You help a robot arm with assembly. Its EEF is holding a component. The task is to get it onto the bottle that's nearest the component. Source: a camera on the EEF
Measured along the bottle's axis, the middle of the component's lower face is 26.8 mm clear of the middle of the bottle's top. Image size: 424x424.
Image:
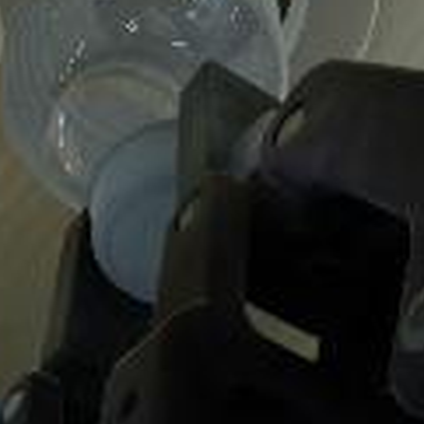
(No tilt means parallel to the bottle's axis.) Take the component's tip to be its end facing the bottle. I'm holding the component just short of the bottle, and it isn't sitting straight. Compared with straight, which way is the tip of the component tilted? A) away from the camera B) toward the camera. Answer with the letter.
B
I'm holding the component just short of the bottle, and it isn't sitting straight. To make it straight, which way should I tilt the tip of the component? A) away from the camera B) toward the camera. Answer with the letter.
A
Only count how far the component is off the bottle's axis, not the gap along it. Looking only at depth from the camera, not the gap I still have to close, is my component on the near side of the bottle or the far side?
It's on the near side.
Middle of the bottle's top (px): (116, 146)
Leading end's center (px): (183, 195)
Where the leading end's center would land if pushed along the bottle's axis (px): (192, 143)
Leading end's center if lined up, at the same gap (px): (96, 198)
